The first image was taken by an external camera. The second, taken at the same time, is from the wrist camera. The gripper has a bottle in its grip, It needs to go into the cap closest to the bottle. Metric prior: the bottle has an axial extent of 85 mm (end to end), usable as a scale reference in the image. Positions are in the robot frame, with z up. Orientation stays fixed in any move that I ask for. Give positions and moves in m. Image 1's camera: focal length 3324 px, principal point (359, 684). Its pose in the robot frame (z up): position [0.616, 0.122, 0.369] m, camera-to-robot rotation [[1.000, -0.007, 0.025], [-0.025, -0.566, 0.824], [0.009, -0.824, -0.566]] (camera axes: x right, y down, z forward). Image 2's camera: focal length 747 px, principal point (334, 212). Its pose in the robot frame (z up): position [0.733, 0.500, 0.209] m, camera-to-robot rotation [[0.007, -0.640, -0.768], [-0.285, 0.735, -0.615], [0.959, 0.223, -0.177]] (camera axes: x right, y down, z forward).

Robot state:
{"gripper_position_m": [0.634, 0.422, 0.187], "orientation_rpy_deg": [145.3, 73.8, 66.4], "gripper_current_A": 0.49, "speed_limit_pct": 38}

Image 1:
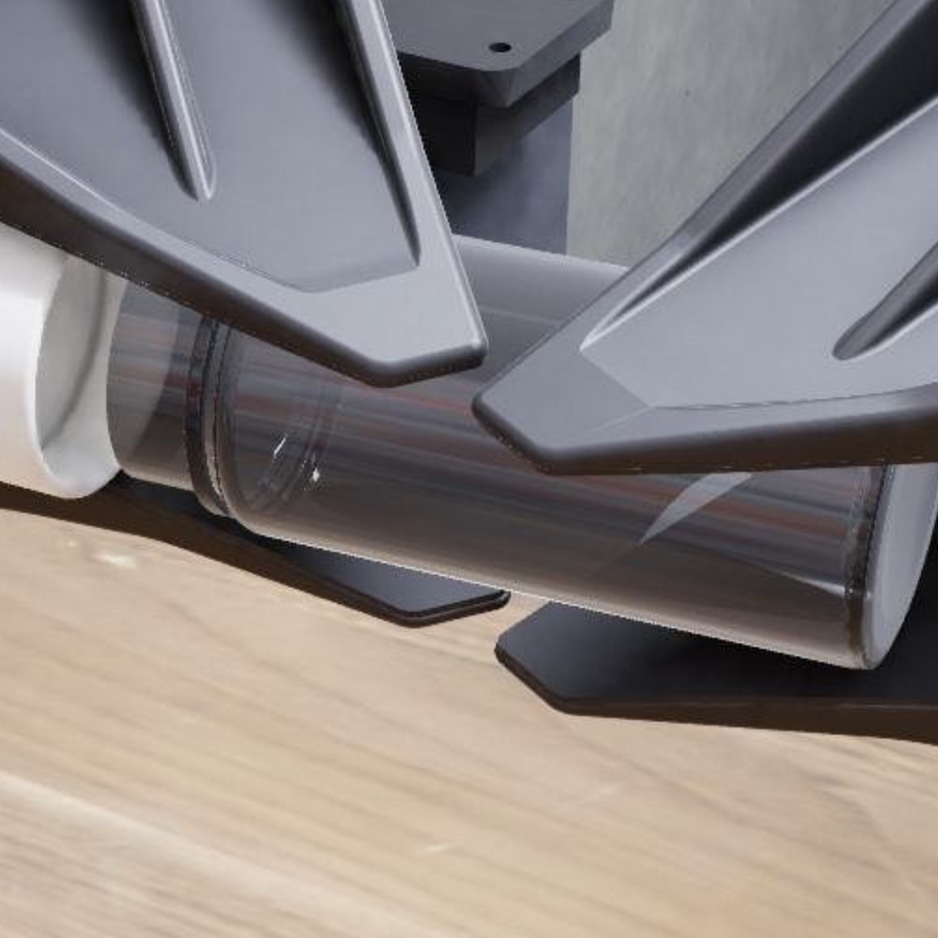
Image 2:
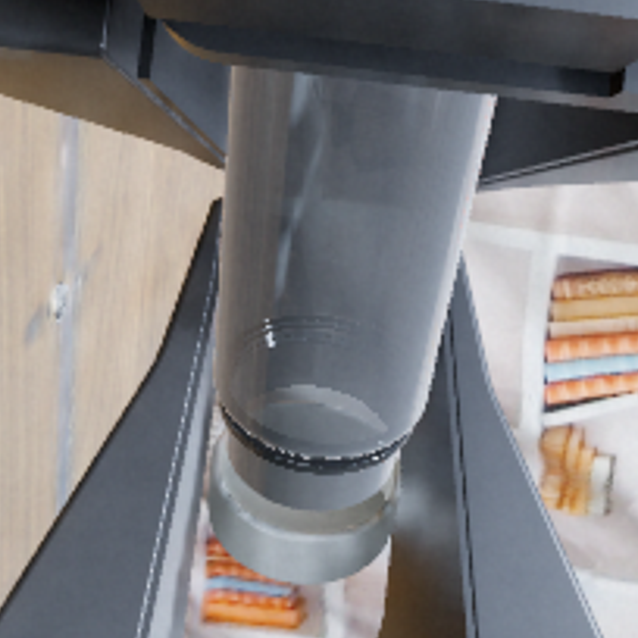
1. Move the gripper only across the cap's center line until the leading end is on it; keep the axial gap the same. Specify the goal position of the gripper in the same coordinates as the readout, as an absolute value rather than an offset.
[0.633, 0.420, 0.186]
